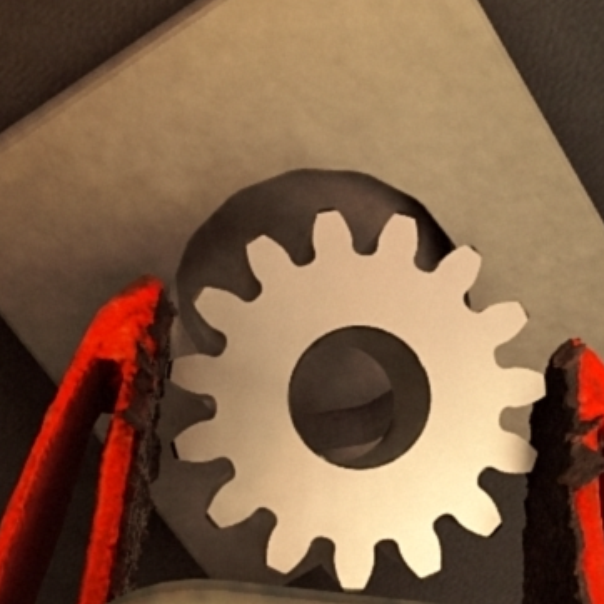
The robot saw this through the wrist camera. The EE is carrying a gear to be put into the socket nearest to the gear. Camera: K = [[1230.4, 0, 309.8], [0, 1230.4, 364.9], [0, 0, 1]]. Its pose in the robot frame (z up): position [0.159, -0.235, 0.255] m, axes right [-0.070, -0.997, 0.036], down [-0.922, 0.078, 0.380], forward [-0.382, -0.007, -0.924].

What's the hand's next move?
Tilt the gear's rear end 6 degrees to the left and 25 degrees further from the camera, pivoting on its leading end. Then guide it straight in.

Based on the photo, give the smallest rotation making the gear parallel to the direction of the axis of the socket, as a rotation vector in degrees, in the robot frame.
[-5, -25, 0]

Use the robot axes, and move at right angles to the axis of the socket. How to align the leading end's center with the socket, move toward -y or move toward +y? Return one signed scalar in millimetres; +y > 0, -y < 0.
0.5

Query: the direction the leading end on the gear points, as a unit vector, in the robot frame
[-0.42, 0.08, -0.90]

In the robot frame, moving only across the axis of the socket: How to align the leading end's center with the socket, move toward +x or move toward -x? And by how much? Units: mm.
-x, 0.6 mm

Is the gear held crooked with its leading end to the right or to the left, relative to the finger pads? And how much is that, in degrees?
0 degrees

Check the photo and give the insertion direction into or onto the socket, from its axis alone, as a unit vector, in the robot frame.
[0.00, 0.00, -1.00]

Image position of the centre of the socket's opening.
[320, 316]

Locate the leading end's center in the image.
[335, 402]

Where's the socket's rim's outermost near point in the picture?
[300, 168]

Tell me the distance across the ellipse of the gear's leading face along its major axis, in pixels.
325 px

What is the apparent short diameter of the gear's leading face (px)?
320 px

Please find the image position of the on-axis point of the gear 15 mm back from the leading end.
[348, 399]

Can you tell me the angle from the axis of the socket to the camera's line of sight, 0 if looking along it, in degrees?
20 degrees

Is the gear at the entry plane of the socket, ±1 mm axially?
no

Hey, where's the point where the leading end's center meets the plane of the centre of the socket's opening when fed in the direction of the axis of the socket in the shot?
[323, 312]

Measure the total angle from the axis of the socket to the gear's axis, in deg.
26 degrees
